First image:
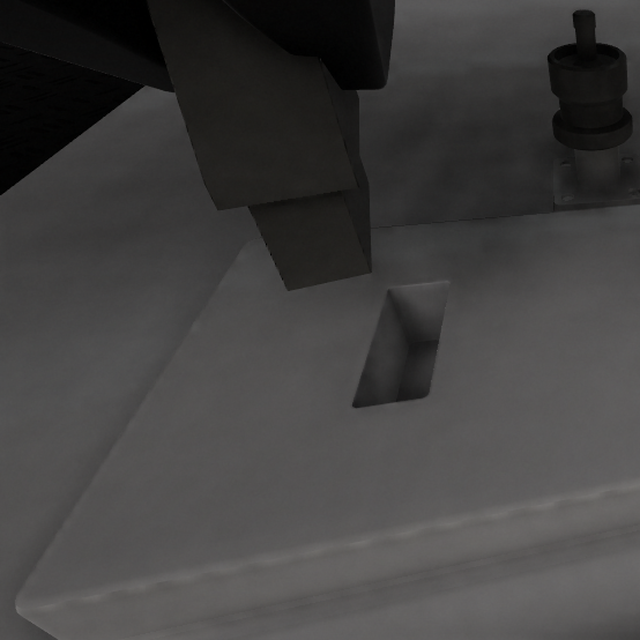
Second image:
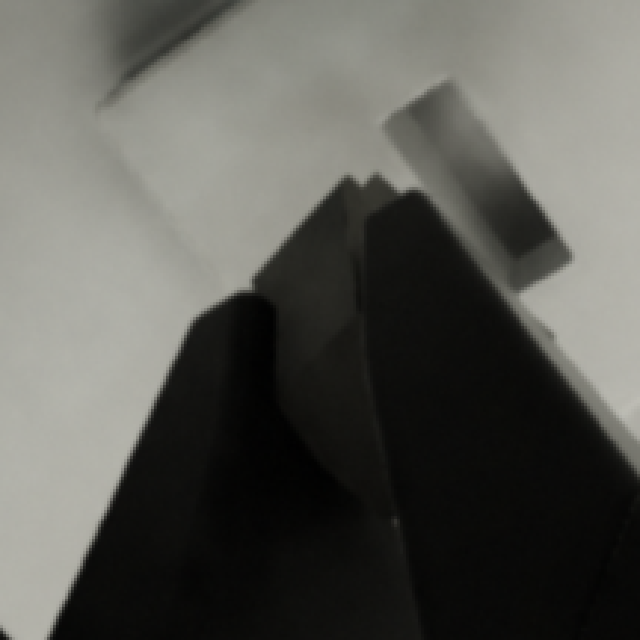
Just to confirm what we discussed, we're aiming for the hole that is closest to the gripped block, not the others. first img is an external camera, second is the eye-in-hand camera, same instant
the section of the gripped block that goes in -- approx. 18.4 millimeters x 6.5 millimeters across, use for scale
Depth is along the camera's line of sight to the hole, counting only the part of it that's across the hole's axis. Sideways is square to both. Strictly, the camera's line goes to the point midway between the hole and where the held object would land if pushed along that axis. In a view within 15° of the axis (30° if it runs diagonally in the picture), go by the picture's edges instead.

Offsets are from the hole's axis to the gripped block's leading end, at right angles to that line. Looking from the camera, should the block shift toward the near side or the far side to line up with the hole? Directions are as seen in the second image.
Near side
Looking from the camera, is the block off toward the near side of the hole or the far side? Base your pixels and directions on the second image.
Far side
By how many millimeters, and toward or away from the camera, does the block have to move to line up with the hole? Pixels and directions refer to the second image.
2.6 mm toward the camera.
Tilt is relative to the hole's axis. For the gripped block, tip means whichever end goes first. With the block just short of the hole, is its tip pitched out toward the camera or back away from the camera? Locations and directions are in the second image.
Back away from the camera
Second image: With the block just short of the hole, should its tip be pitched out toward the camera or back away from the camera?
Out toward the camera
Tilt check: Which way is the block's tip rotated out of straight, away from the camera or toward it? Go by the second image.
The tip is rotated 2° away from the camera.
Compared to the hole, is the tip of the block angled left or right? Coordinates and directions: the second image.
Right.
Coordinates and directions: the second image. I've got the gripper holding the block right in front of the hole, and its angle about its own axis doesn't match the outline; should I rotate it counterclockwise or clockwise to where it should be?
Rotate it 13° clockwise.
